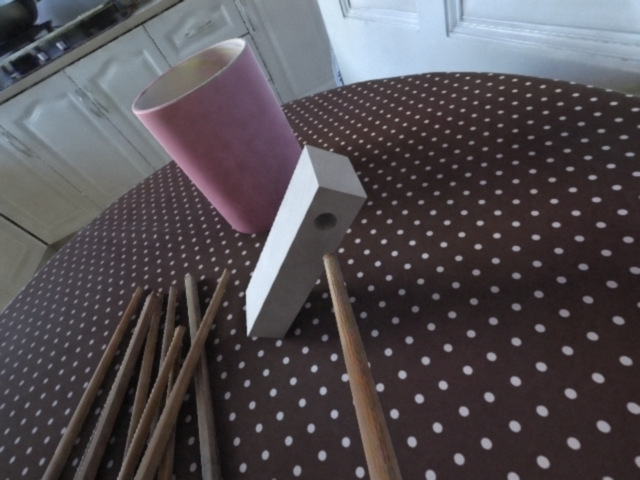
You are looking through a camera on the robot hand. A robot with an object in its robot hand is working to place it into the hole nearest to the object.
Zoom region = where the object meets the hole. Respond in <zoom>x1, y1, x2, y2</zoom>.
<zoom>220, 190, 380, 350</zoom>
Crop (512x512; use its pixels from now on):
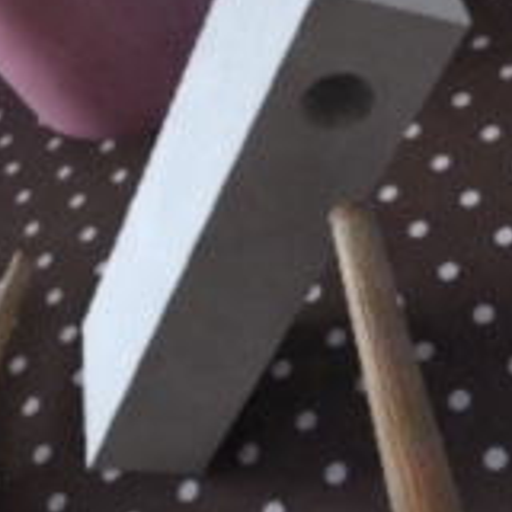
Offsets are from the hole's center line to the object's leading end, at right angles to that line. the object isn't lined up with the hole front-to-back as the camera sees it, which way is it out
back, away from the camera
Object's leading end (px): (350, 211)
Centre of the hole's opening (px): (337, 102)
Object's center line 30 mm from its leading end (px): (411, 445)
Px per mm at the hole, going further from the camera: 6.0
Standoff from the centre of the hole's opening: 16 mm
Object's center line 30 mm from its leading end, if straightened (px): (418, 445)
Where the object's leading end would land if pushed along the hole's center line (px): (323, 117)
